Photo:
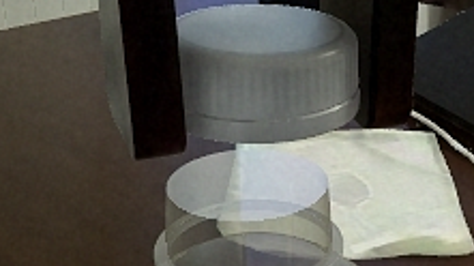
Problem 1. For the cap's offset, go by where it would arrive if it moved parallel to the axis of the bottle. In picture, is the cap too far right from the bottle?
Yes
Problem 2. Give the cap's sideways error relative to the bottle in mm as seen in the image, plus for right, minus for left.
+2.1 mm
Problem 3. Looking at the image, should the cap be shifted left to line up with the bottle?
Yes
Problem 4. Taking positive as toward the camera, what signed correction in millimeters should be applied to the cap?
-1.7 mm
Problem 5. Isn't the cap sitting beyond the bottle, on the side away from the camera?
No
